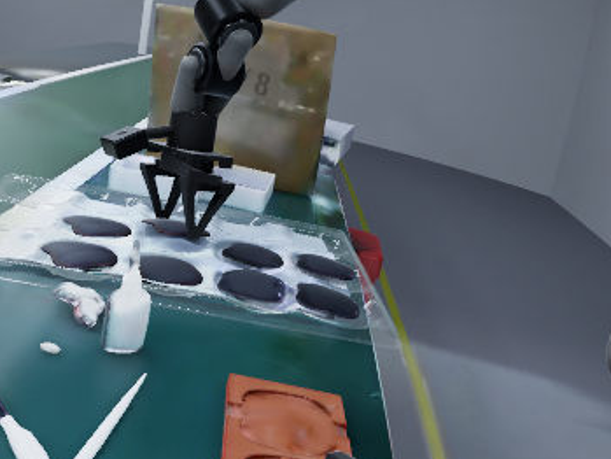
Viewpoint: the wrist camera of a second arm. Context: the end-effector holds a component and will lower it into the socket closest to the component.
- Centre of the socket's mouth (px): (173, 238)
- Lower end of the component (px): (175, 229)
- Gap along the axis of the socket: 7.6 mm
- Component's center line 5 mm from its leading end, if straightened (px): (176, 225)
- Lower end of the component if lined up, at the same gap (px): (174, 232)
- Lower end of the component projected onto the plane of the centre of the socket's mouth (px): (174, 234)
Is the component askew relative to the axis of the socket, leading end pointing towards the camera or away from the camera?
Towards
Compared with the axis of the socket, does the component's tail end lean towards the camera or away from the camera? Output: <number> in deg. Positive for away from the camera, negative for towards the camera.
8
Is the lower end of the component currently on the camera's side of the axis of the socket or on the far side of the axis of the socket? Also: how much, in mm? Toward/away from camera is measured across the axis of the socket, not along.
Unclear from this view: probably between 6.0 mm to the far side and 33.0 mm to the far side. I'd look again from closer, or from another side.
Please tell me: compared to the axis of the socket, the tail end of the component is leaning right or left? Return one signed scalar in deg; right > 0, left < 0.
0
